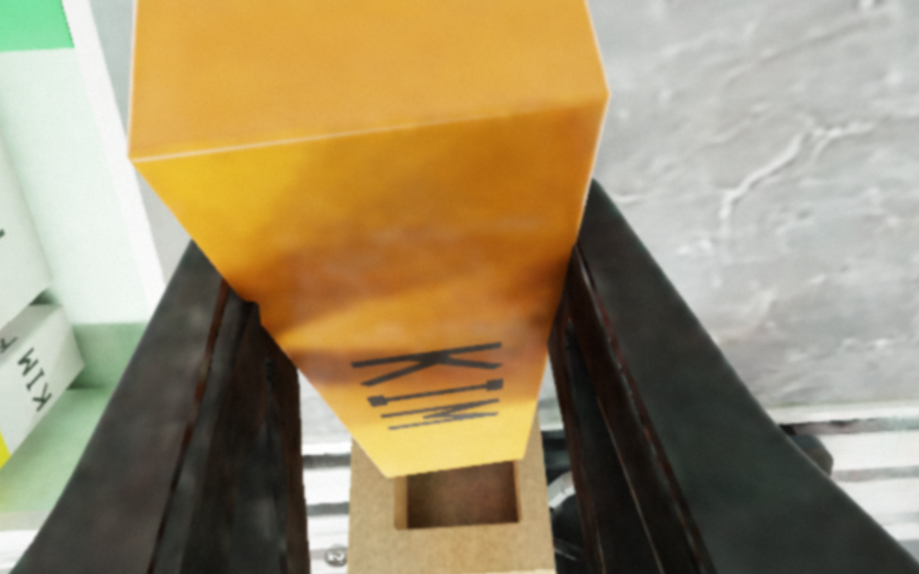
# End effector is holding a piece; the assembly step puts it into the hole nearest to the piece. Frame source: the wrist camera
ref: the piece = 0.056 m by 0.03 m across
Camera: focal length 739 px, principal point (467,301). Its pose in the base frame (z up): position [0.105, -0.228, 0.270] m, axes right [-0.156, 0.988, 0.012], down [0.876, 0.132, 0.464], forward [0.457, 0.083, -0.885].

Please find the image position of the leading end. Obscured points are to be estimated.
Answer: (439,343)
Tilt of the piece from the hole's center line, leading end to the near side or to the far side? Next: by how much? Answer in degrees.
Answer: far side, 10°
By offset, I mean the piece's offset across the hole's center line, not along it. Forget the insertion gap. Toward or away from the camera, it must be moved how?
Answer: Toward the camera
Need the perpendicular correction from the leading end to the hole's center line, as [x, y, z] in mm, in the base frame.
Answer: [0.6, 0.9, 1.3]
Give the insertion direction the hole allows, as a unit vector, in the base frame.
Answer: [0.84, 0.19, -0.51]
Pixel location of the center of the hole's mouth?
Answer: (453,417)
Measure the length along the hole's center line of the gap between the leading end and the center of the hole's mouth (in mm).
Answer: 38.6 mm
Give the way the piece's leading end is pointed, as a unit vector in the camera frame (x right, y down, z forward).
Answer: [0.03, 0.38, 0.92]
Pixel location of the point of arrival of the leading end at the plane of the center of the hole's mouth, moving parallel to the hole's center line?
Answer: (450,412)
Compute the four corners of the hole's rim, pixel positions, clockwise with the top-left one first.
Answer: (394,327), (504,320), (522,522), (393,530)
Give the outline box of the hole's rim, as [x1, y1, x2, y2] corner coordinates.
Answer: [393, 320, 522, 530]
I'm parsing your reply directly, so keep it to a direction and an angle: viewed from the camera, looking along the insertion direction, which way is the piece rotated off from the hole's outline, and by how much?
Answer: counterclockwise 4°
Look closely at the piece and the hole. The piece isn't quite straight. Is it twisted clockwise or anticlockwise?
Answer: anticlockwise
